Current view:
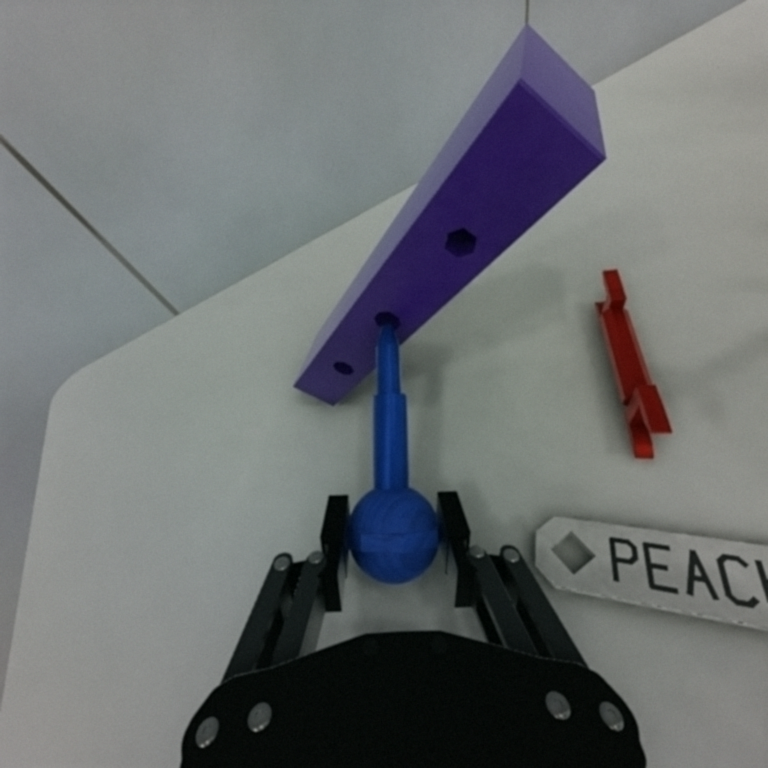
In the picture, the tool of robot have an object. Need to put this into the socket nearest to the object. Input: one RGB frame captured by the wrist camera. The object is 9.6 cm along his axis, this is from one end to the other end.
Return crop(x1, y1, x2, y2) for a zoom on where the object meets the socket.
crop(310, 260, 430, 380)
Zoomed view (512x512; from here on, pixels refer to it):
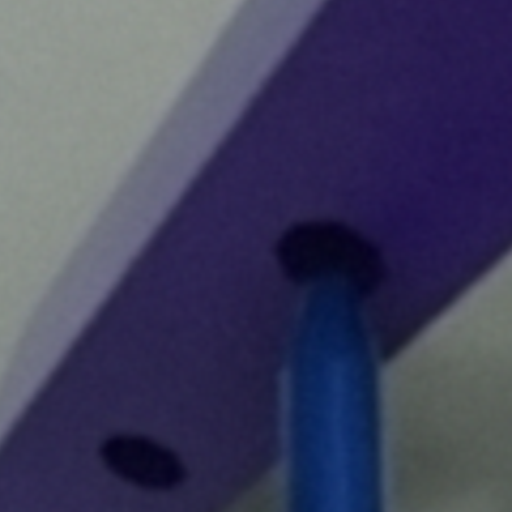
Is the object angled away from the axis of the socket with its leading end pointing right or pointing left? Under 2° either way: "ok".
left
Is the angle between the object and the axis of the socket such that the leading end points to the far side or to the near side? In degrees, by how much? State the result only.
near side, 21°
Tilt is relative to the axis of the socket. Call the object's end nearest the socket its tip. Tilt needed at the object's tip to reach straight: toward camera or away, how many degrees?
Away, 21°
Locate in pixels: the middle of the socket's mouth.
[330, 261]
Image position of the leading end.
[330, 280]
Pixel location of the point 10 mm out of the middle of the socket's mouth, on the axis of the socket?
[304, 340]
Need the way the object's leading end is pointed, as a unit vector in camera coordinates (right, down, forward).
[-0.03, -0.98, 0.18]
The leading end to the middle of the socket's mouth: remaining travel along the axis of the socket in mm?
1 mm
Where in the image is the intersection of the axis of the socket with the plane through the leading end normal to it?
[328, 268]
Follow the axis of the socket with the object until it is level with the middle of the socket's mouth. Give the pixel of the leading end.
[332, 273]
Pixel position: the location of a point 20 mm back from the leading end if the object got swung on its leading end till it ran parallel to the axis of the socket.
[276, 444]
